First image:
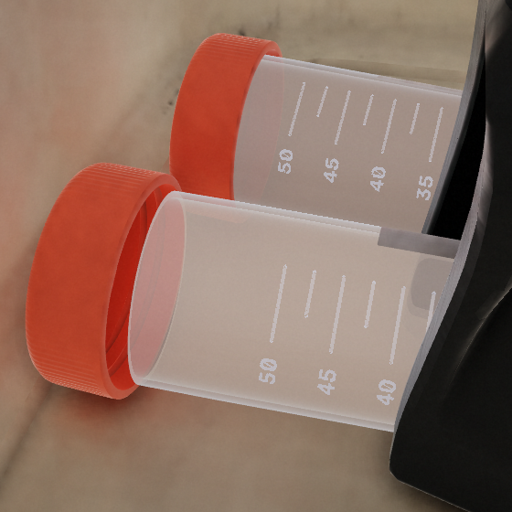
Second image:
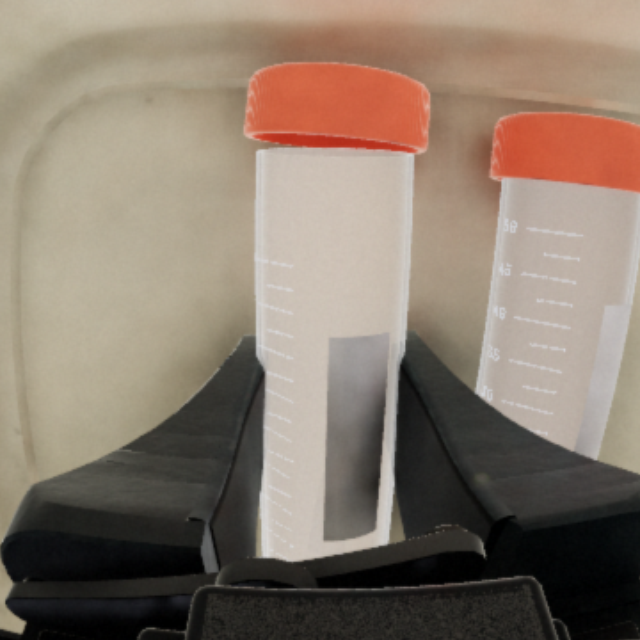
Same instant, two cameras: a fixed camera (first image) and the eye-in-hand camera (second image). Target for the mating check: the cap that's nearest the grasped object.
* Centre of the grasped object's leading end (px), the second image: x=335, y=152
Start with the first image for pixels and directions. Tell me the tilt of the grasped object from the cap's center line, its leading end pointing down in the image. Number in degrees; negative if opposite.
2.1
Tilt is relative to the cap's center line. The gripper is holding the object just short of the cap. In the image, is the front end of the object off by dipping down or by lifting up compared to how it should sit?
down
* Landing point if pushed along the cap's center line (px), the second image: x=335, y=143
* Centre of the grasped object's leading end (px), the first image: x=159, y=287
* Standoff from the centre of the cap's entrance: 1.8 mm
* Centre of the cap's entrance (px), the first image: x=148, y=286
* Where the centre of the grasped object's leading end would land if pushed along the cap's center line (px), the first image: x=148, y=285
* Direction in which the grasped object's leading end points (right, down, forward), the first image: [-0.98, -0.17, 0.12]
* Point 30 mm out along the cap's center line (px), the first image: x=339, y=328
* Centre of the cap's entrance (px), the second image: x=335, y=143
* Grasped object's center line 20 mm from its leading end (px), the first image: x=287, y=310
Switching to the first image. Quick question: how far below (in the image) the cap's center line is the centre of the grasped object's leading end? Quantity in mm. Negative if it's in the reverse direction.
-0.2
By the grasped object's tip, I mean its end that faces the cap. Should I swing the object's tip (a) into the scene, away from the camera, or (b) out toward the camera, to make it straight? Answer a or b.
a
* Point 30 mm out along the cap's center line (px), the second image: x=321, y=298
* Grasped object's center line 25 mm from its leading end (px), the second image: x=332, y=282
